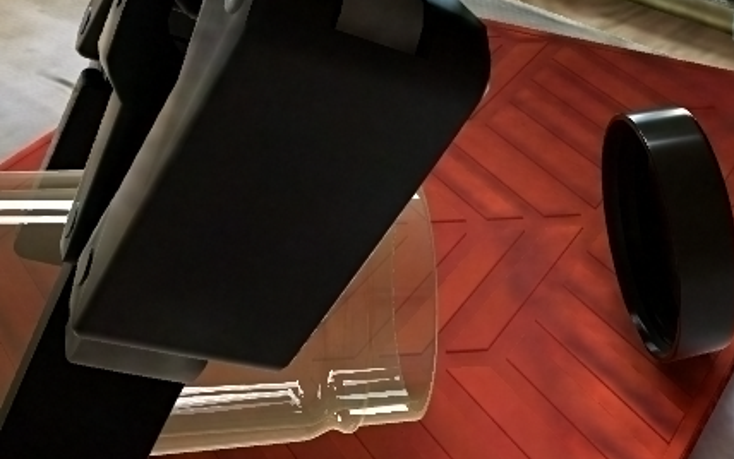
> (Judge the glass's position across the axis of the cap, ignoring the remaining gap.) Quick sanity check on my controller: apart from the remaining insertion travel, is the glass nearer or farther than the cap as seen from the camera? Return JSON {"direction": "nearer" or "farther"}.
{"direction": "nearer"}

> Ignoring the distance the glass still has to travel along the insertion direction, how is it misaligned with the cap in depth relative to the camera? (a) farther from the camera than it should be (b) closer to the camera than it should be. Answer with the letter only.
b

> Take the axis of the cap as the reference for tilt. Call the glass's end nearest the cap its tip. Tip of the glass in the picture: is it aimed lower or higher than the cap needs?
lower

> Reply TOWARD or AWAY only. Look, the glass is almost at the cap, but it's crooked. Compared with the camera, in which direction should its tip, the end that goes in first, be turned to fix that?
TOWARD

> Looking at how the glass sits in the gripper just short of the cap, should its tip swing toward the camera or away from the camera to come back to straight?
Its tip should swing 6° toward the camera.

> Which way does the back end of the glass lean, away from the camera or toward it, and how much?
Toward the camera, 6 degrees.

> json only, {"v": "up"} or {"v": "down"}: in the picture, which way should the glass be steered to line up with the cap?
{"v": "up"}
